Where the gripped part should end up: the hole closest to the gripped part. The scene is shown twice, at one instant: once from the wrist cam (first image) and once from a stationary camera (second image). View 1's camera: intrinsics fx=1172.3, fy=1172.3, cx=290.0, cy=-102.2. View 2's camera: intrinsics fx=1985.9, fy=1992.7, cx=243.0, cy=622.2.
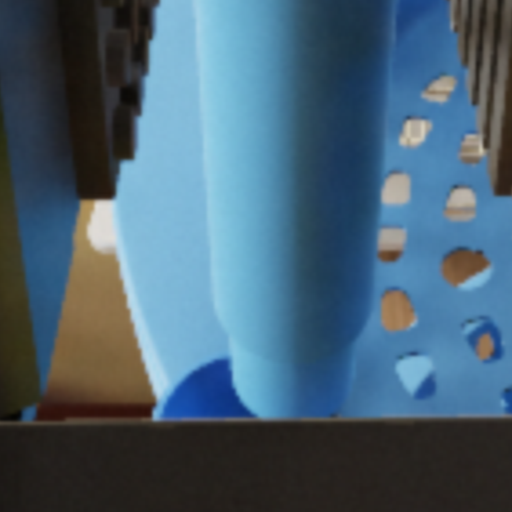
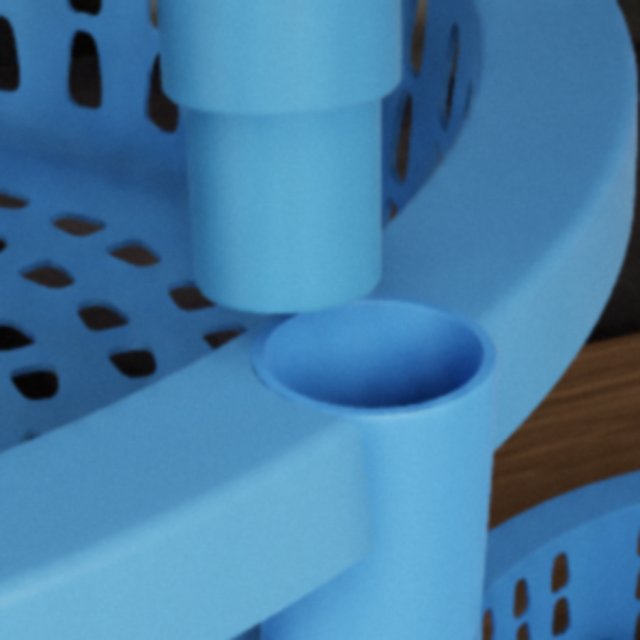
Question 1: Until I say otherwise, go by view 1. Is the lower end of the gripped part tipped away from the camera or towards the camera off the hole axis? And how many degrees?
away, 4°
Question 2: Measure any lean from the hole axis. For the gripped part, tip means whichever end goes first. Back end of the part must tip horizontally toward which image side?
Left
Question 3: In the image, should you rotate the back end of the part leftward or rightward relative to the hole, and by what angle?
Leftward, 7°
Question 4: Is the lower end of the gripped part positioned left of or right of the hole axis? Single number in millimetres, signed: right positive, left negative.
10.3
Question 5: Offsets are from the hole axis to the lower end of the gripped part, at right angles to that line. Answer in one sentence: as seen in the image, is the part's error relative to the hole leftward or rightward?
Its error is rightward.
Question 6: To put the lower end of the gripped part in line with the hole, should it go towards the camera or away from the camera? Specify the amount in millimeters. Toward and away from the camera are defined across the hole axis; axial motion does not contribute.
towards, 1.9 mm
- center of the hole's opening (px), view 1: (229, 419)
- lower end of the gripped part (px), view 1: (293, 371)
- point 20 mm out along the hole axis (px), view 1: (203, 331)
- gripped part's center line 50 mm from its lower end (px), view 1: (295, 123)
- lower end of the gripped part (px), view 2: (288, 283)
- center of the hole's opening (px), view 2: (373, 351)
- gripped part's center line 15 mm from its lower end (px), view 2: (282, 121)
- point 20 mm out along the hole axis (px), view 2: (375, 143)
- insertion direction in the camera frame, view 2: [0.03, 0.80, 0.60]
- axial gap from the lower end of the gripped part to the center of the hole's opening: 3.3 mm
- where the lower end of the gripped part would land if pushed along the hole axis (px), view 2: (289, 315)
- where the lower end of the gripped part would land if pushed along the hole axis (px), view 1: (296, 385)
